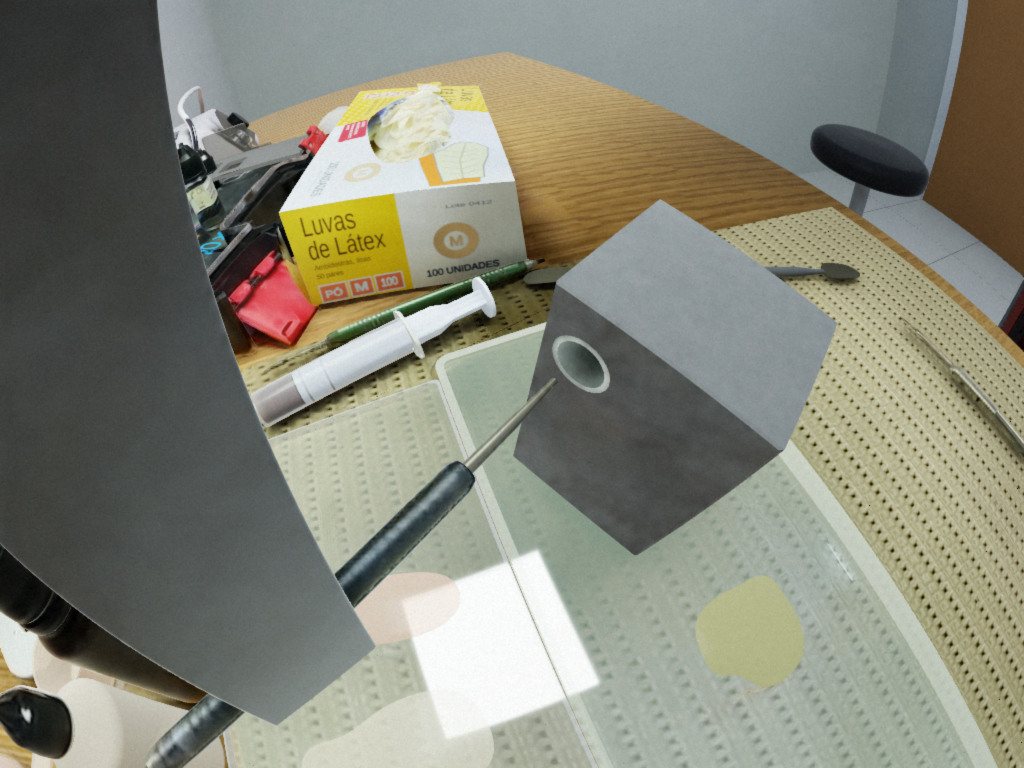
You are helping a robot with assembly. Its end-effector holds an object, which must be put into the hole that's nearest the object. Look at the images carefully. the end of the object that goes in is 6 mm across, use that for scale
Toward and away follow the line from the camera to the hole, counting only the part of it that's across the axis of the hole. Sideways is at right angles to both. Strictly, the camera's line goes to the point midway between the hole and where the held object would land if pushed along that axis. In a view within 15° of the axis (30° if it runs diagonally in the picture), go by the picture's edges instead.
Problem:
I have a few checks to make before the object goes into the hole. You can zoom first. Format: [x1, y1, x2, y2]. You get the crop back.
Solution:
[410, 320, 630, 540]
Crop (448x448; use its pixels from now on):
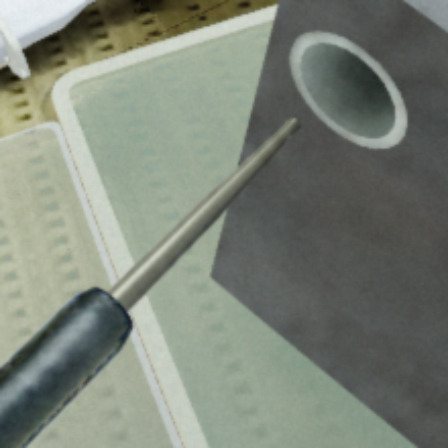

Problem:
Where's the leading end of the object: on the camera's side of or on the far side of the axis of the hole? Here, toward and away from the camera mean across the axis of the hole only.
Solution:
Far side

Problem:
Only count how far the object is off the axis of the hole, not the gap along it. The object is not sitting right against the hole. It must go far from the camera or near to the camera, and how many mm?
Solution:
Near to the camera, by 4.4 mm.

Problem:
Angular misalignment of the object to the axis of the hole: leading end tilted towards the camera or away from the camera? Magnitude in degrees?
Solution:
Towards, 1°

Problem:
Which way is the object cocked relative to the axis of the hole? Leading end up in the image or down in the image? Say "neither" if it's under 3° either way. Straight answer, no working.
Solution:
neither

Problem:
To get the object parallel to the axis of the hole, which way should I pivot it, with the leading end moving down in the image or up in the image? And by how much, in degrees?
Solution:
Down, 1°
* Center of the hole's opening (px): (346, 91)
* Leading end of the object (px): (298, 119)
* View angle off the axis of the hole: 56°
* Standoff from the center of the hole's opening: 2.9 mm
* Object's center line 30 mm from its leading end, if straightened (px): (64, 347)
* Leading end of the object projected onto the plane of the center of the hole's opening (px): (317, 100)
